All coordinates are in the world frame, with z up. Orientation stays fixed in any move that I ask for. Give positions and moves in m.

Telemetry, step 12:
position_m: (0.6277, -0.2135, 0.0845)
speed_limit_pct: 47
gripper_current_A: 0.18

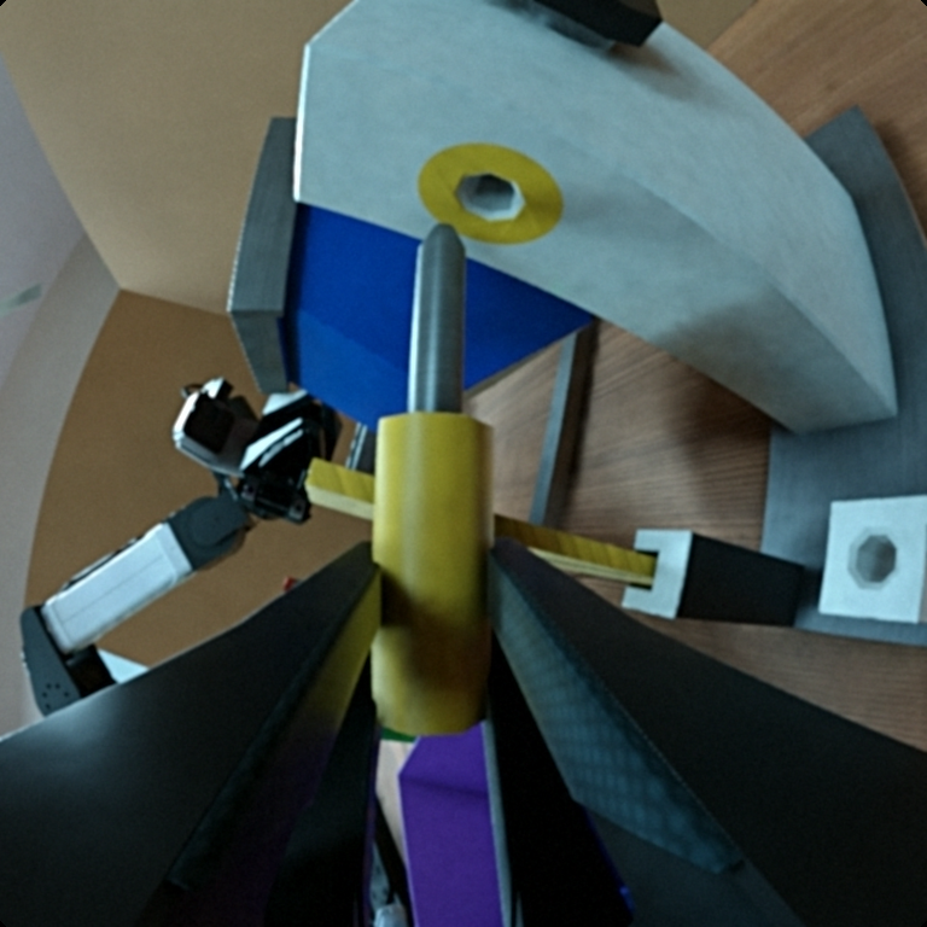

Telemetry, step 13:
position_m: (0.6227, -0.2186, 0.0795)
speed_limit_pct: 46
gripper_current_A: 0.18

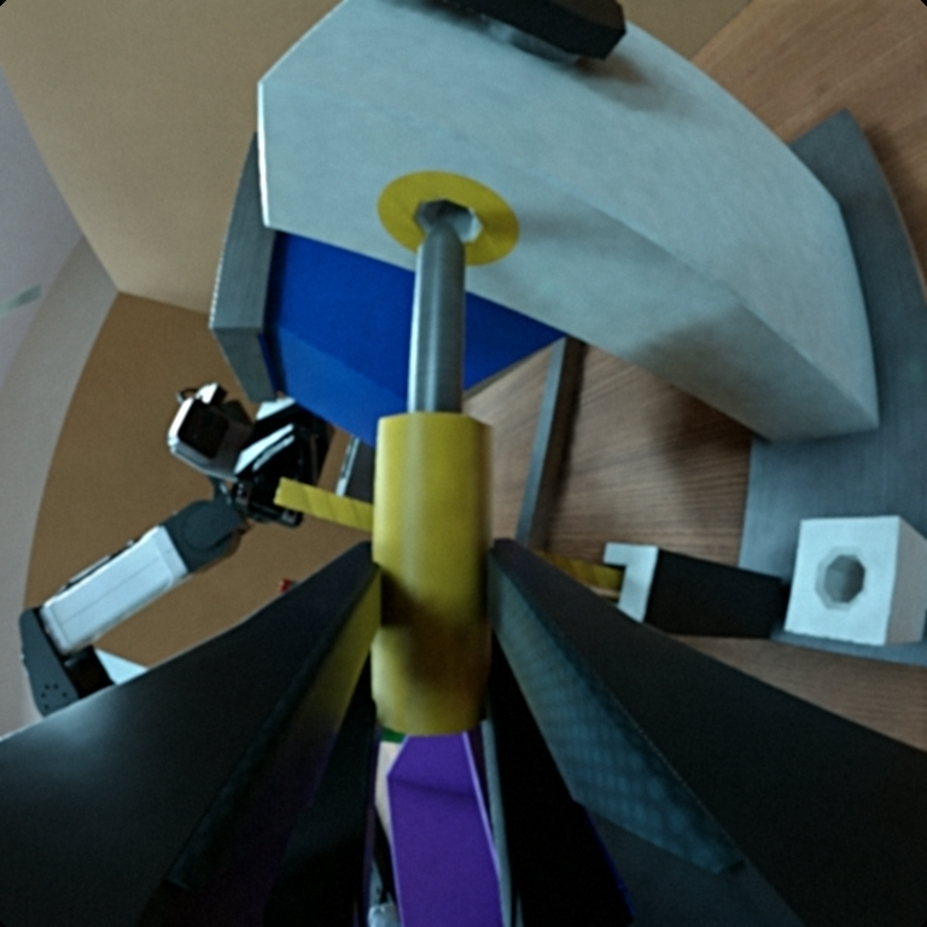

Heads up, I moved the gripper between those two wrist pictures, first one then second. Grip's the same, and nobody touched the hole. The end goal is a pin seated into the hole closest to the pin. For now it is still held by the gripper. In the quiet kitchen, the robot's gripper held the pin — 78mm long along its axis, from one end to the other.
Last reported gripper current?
0.18 A
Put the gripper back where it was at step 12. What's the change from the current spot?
(0.0050, 0.0051, 0.0050)
